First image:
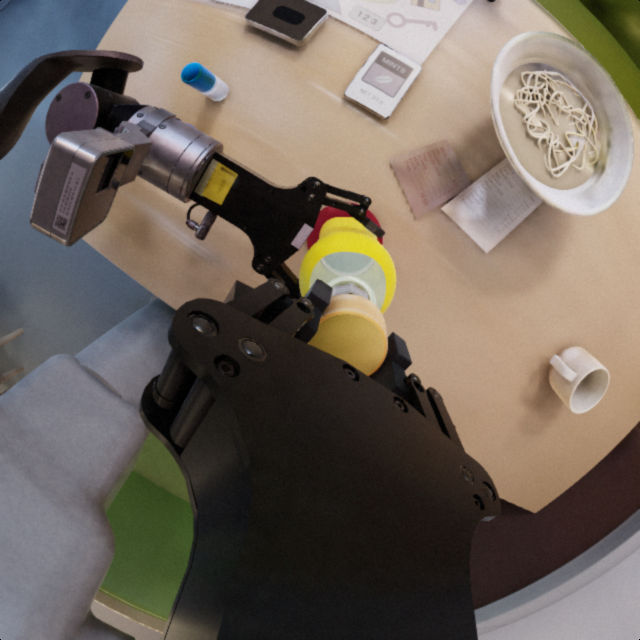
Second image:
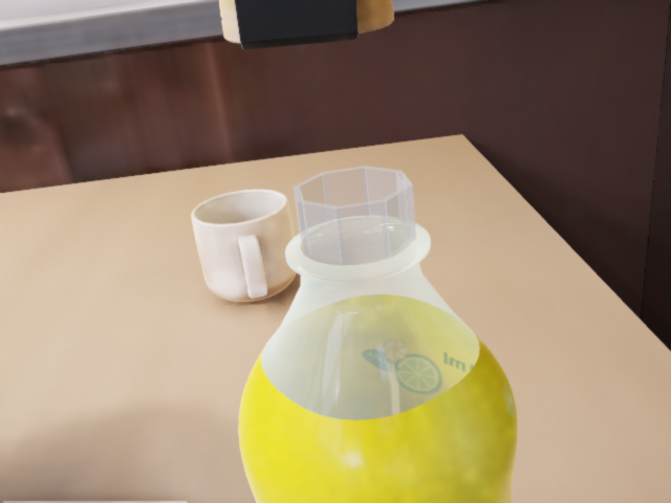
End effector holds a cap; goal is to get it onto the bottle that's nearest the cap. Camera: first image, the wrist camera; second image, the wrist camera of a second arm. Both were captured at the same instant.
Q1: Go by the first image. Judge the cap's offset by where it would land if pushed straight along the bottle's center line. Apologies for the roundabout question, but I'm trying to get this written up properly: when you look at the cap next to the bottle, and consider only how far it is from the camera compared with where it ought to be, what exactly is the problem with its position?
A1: It's too close to the camera

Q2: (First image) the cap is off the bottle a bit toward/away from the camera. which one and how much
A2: toward, 6.1 mm

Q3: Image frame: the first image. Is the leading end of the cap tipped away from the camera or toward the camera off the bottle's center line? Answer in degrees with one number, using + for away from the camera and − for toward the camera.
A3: -0.7
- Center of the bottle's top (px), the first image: (347, 313)
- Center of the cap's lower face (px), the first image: (347, 329)
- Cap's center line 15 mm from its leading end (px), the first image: (346, 347)
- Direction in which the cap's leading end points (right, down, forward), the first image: [0.09, -0.40, 0.91]
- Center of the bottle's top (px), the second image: (351, 185)
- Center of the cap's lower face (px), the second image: (309, 30)
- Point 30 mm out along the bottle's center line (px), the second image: (336, 38)
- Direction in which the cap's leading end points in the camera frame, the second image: [0.09, 0.90, 0.42]
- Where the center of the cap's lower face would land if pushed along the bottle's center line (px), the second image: (329, 194)
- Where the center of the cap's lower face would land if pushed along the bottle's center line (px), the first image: (347, 302)
